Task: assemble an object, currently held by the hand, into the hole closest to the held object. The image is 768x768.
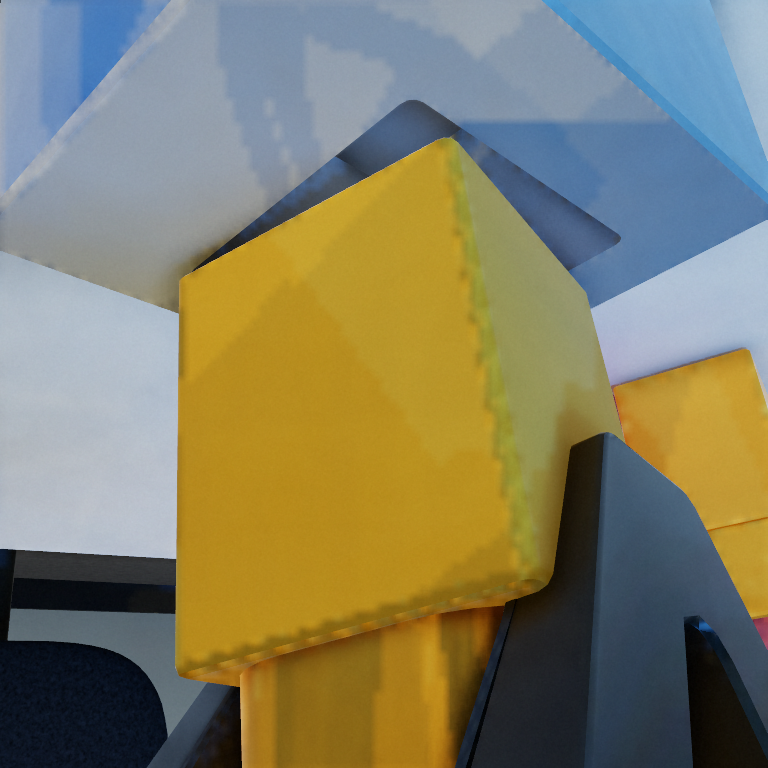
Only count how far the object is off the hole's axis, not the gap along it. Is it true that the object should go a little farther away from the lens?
No
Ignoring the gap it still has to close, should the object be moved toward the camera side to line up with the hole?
Yes
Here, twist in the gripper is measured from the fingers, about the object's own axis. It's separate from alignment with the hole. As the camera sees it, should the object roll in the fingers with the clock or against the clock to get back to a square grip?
against the clock
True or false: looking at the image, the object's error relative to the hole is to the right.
False
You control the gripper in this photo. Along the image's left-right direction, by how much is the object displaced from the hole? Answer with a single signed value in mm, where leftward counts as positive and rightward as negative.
+2 mm
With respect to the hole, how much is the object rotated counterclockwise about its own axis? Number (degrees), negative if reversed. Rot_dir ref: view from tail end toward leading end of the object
-12.6
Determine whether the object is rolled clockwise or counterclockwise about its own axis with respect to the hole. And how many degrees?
12.6 deg clockwise
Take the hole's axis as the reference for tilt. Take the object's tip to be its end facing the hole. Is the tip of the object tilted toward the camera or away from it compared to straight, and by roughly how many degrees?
Away from the camera, 2.8°
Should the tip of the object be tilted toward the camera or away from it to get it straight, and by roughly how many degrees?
Toward the camera, 2.8°
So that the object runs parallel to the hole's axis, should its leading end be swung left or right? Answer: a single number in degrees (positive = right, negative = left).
1.0
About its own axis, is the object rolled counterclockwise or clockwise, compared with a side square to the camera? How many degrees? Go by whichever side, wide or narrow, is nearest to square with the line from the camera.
28.3 deg counterclockwise
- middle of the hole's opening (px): [407, 257]
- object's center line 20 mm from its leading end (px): [416, 466]
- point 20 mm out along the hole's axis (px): [430, 437]
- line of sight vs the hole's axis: 55.8 deg
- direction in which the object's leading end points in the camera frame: [-0.10, -0.87, 0.49]
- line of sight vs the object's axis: 54.8 deg
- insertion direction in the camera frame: [-0.09, -0.89, 0.44]
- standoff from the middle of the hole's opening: 2 mm
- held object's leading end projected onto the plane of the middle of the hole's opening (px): [390, 267]
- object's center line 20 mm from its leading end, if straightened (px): [413, 470]
